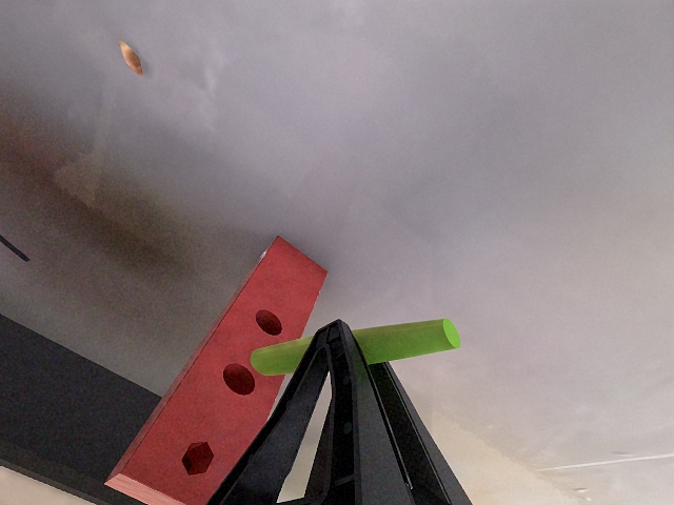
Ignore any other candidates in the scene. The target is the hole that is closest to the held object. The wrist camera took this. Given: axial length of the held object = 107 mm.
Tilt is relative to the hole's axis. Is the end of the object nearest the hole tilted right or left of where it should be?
left

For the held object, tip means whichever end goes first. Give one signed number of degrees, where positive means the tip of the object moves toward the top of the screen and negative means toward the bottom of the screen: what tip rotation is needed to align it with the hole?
-11

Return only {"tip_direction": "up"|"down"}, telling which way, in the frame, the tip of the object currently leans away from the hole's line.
{"tip_direction": "up"}

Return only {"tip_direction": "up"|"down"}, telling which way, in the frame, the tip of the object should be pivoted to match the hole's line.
{"tip_direction": "down"}
